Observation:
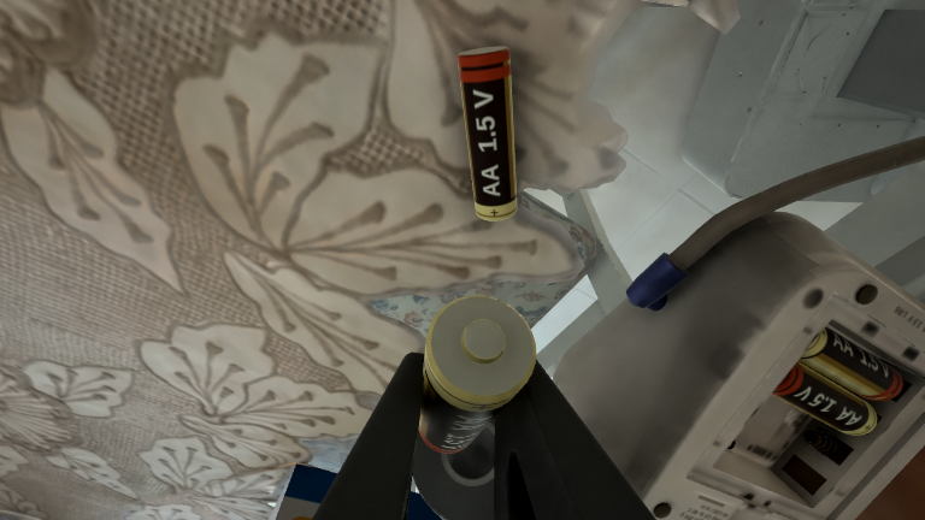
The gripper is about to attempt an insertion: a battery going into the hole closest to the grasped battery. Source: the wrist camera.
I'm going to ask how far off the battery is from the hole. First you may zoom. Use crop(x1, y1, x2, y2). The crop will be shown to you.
crop(330, 290, 560, 520)
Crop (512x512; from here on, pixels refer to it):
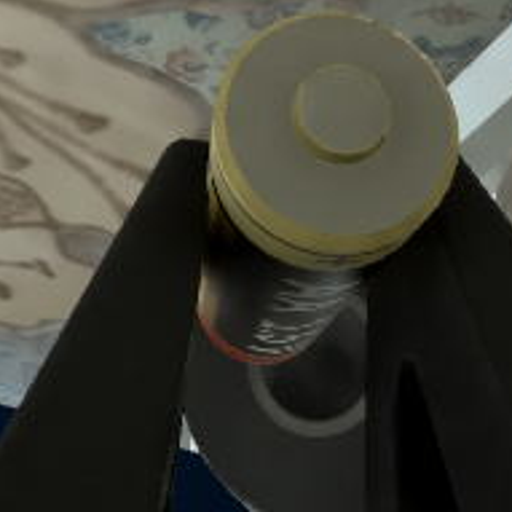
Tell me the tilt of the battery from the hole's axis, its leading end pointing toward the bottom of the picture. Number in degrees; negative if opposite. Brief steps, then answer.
Leading end at (262, 290)
50 mm back along its center line: (344, 108)
If it were straight, that would be at (211, 46)
The difference has a component of 57.1 px toward the bottom of the picture
At about 15.82 px/mm, that's 57.1 / 15.82 = 3.6 mm
Its back end leans asin(3.6 / 50) = 4° that way, so its leading end points toward the top of the picture
Final answer: -4
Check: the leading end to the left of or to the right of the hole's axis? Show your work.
Leading end at (262, 290), hole at (316, 354)
Gap along the axis ≈ 29.1 mm
Pushed straight in, it lands at (275, 351)
Its miss has a component of 41.1 px to the left
Scale that way ≈ 7.52 px/mm
Offset = 41.1 / 7.52 = 5.5 mm
Final answer: left
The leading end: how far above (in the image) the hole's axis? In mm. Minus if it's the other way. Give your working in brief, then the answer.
Leading end at (262, 290), hole at (316, 354)
Gap along the axis ≈ 29.1 mm
Pushed straight in, it lands at (275, 351)
Its miss has a component of 3.6 px toward the top of the picture
Scale that way ≈ 8.29 px/mm
Offset = 3.6 / 8.29 = 0.4 mm
Final answer: 0.4
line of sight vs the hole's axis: 11 degrees
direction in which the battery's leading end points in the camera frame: [-0.12, 0.56, 0.82]
